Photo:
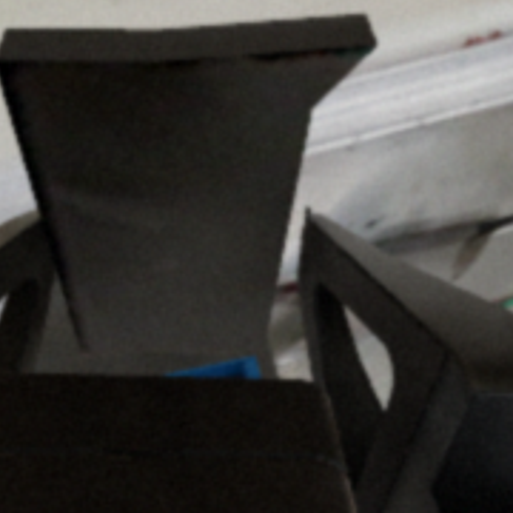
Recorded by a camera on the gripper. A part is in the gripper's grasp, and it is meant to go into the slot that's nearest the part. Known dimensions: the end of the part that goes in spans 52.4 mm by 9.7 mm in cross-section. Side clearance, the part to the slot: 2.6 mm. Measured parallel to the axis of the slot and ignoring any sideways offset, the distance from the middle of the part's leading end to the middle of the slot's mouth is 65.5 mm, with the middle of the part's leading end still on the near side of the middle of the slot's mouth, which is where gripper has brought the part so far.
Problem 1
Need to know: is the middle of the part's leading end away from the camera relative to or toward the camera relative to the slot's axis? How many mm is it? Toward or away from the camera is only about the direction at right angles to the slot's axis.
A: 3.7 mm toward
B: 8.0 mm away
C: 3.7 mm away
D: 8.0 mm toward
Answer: D
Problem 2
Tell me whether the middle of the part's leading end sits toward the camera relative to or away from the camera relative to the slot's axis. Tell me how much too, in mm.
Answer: toward, 8.0 mm
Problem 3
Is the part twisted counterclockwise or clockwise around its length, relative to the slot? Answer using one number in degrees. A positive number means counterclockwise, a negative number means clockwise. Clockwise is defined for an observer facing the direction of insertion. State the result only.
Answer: -11
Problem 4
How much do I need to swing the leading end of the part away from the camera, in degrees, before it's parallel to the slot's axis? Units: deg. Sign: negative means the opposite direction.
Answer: 4
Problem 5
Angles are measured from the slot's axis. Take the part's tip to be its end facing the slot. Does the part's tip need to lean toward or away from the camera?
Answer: It needs to lean away from the camera.
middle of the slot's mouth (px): (177, 394)
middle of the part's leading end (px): (173, 339)
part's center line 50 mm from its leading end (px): (157, 229)
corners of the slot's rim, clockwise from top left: (101, 391), (244, 360), (253, 396), (105, 429)
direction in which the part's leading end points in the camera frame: [0.03, 0.67, 0.74]
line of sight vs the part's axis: 30 degrees
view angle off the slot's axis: 20 degrees
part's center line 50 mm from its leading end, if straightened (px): (157, 242)
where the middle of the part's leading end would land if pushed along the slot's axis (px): (185, 413)
